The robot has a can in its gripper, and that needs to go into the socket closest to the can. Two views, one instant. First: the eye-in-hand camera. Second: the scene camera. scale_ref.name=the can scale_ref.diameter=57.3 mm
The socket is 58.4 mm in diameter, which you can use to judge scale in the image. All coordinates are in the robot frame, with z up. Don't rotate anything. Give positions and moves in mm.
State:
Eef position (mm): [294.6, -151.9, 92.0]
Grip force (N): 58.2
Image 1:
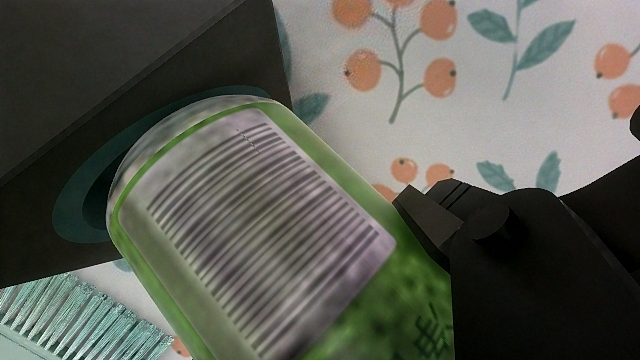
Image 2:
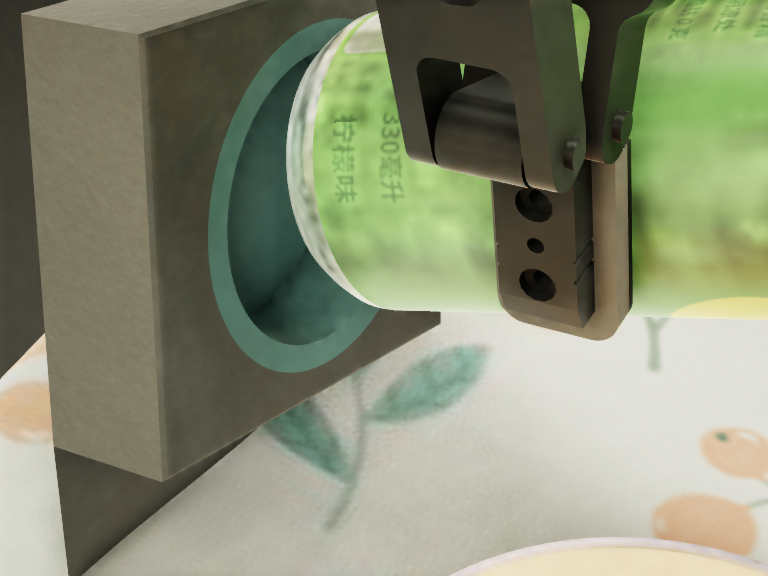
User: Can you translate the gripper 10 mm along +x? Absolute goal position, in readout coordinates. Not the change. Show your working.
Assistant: Now at [294.6, -151.9, 92.0]
Move by [10.0, 0.0, 0.0]
x: 294.6 + 10.0 = 304.6
y: -151.9 + 0.0 = -151.9
z: 92.0 + 0.0 = 92.0
Answer: [304.6, -151.9, 92.0]
